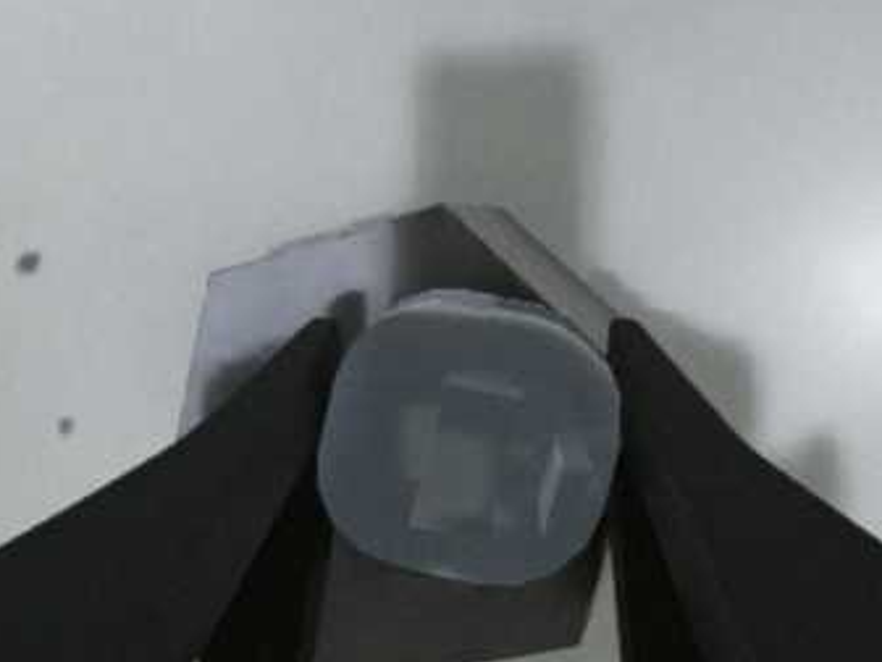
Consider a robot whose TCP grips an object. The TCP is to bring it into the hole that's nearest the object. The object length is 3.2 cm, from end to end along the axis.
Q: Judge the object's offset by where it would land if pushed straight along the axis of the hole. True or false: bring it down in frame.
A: True
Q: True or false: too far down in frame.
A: False
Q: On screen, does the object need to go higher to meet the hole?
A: No
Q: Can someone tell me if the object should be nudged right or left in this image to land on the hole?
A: It should be nudged left.
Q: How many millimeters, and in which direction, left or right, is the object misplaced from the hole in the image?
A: 16 mm, right
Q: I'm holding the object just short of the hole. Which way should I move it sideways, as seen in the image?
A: Left.
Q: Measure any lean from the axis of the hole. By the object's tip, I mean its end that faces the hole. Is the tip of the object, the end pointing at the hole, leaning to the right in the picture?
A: No
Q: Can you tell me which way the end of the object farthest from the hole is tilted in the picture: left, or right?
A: Right
